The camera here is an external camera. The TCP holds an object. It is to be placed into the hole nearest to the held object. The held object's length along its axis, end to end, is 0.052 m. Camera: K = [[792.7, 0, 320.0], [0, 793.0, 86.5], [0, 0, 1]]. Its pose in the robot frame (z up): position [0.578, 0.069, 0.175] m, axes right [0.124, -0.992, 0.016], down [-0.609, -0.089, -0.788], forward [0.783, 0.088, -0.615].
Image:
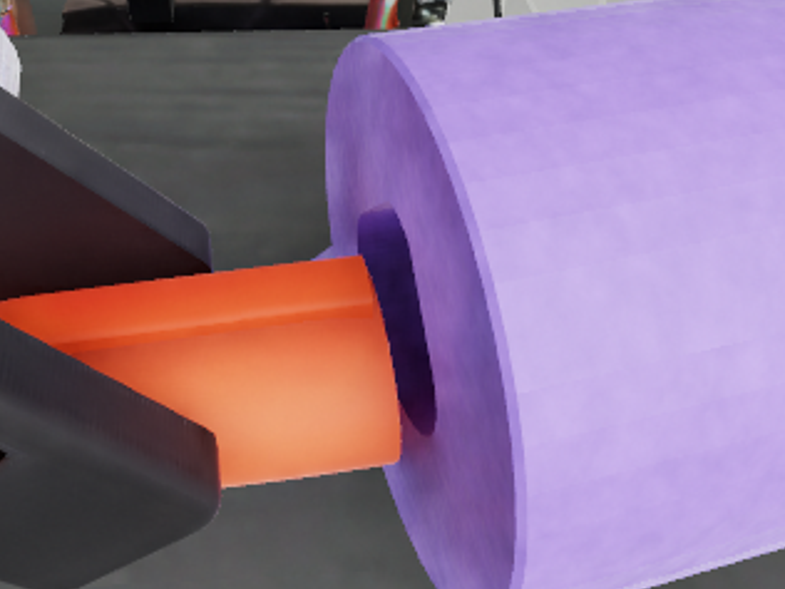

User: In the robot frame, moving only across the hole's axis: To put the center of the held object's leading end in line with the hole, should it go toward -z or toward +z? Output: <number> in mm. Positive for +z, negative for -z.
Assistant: +4.7
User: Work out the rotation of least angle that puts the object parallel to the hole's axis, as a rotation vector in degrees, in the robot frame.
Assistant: [2, 1, 6]
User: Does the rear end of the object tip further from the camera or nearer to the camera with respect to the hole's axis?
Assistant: Further
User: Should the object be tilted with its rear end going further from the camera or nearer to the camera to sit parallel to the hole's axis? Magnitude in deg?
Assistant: Nearer, 4°
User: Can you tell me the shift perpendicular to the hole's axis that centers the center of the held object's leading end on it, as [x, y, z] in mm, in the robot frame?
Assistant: [0.9, 0.3, 4.7]
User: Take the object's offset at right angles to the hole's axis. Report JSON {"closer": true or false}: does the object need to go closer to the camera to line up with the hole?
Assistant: {"closer": true}
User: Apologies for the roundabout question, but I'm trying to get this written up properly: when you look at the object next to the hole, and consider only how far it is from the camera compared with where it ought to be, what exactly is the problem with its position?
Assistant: It's too far from the camera
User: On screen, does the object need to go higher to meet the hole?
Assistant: Yes
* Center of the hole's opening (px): [391, 309]
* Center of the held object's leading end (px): [377, 347]
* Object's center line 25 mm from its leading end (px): [134, 380]
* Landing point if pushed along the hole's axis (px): [391, 344]
